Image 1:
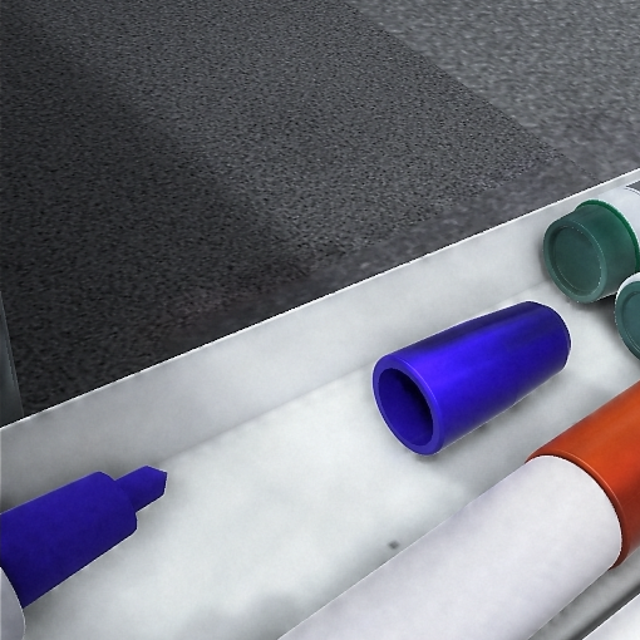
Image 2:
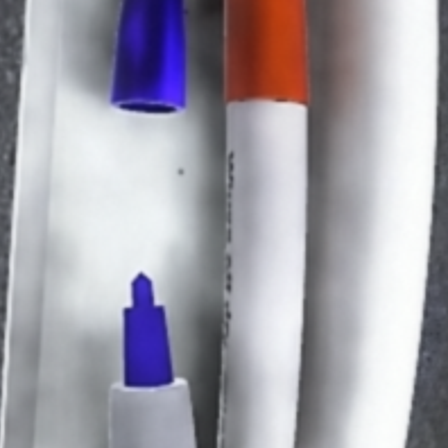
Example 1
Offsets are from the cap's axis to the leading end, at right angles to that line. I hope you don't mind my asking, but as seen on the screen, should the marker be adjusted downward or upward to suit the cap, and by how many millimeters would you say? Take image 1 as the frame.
Downward, 6.0 mm
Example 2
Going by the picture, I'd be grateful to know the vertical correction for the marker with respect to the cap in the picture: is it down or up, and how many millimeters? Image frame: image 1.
Down, 6.0 mm
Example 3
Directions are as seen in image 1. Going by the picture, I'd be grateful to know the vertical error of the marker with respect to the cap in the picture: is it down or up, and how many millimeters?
Up, 6.0 mm
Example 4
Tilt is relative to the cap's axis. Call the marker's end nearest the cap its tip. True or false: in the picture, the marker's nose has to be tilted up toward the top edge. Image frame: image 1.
False
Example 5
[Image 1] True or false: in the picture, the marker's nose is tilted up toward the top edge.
True
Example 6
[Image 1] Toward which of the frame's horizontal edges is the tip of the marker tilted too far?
Toward the top edge
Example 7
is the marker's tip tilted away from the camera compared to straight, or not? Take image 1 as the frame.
yes
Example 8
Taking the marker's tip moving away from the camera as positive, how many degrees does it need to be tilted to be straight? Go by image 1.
-8°
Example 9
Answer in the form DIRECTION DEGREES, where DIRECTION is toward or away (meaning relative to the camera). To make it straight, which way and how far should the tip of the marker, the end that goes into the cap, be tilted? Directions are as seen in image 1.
toward 8
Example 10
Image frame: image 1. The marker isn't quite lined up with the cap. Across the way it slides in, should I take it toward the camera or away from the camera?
away
